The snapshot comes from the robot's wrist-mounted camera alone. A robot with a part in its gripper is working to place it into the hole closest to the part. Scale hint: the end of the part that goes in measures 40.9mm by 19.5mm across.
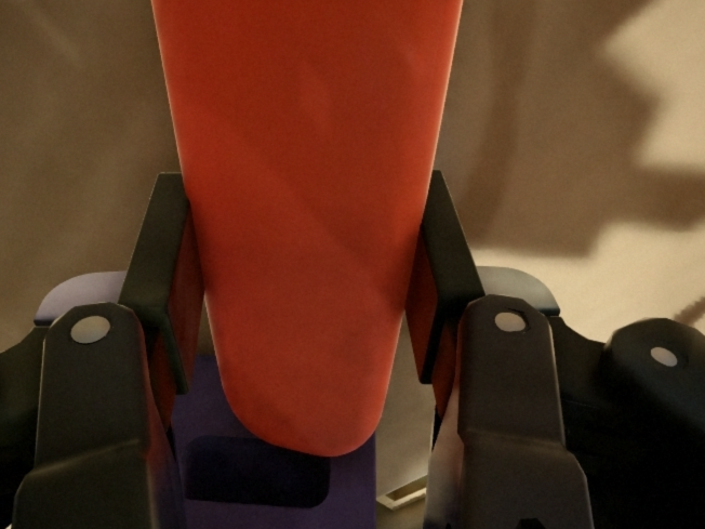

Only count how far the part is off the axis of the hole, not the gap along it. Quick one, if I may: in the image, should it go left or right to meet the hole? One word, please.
left

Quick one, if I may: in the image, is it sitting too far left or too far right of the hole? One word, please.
right

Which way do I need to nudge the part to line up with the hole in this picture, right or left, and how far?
Left, 14.4 mm

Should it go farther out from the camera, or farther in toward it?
Farther in toward the camera, 4.2 mm.

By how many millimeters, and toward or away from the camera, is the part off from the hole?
4.2 mm away from the camera.

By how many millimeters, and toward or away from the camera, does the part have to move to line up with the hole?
4.2 mm toward the camera.

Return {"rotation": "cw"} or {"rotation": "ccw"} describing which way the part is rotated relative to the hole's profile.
{"rotation": "cw"}

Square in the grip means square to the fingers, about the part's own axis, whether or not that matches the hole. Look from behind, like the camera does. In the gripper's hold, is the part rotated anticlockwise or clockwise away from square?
It's rotated clockwise by 17 degrees.

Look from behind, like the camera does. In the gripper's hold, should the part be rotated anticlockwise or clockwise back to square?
It should be rotated anticlockwise by 17 degrees.
